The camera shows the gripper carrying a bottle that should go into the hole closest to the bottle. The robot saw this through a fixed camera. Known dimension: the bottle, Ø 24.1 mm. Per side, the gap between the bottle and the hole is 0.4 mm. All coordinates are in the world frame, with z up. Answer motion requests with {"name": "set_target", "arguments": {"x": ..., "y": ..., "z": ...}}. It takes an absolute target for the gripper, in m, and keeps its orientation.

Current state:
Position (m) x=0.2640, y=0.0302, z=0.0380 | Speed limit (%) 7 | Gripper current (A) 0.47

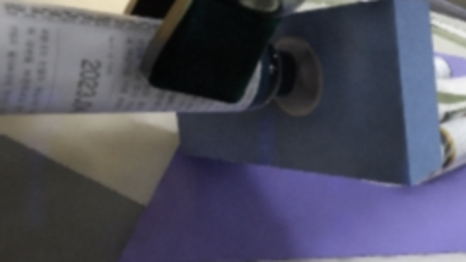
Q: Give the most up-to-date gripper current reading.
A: 0.47 A
